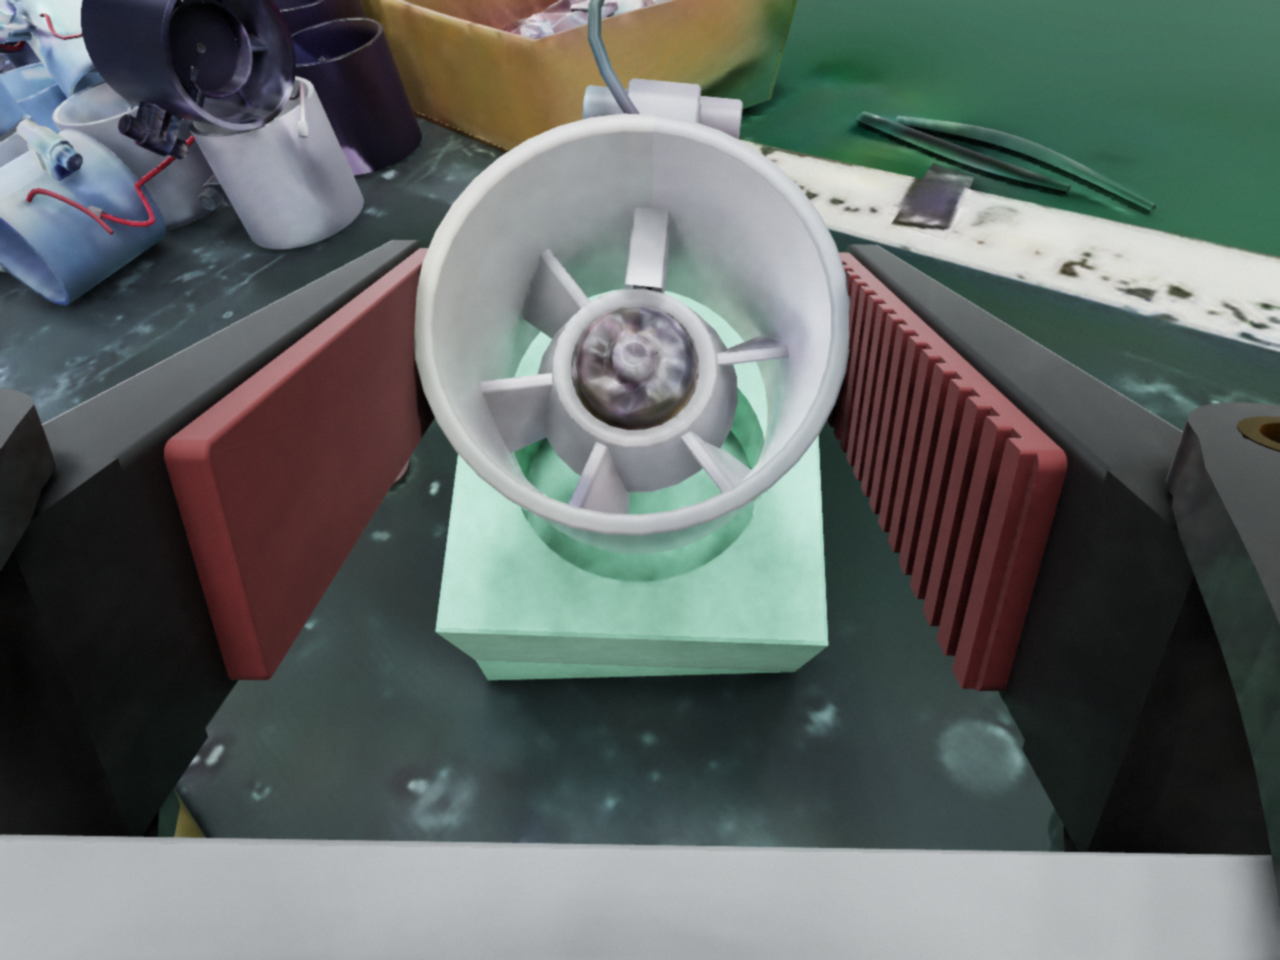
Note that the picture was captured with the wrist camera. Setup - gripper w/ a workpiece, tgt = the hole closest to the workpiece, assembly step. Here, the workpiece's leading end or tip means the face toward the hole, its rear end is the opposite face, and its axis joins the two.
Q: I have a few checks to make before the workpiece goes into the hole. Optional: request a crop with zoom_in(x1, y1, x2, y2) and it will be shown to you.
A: zoom_in(300, 140, 930, 770)
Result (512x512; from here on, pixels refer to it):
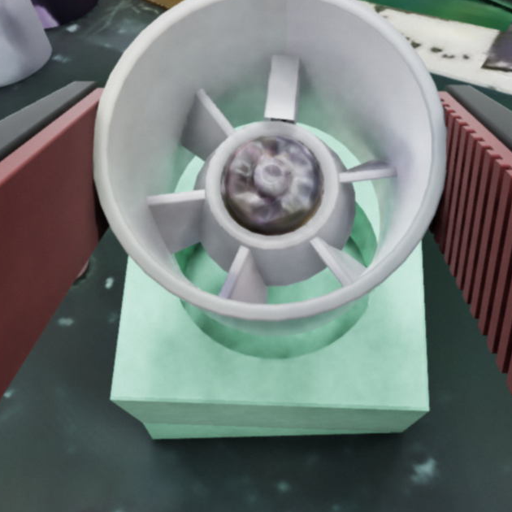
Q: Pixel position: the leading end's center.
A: (274, 221)
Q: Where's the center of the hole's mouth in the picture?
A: (275, 257)
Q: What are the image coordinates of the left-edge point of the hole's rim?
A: (171, 260)
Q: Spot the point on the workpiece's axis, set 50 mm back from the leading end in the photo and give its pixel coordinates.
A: (270, 152)
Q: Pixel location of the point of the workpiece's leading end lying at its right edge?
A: (389, 217)
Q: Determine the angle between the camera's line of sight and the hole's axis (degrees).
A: 23 degrees
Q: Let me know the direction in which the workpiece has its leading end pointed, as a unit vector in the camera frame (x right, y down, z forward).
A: [0.01, 0.14, 0.99]
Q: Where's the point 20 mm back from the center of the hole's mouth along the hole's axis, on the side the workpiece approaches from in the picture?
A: (274, 226)
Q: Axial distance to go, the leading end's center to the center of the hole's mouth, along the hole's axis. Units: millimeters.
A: 23 mm
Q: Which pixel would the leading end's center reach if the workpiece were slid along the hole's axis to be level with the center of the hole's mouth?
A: (275, 257)
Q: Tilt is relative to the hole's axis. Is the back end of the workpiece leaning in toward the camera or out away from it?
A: toward
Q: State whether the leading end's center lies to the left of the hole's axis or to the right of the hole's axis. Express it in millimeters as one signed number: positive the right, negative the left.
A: 0
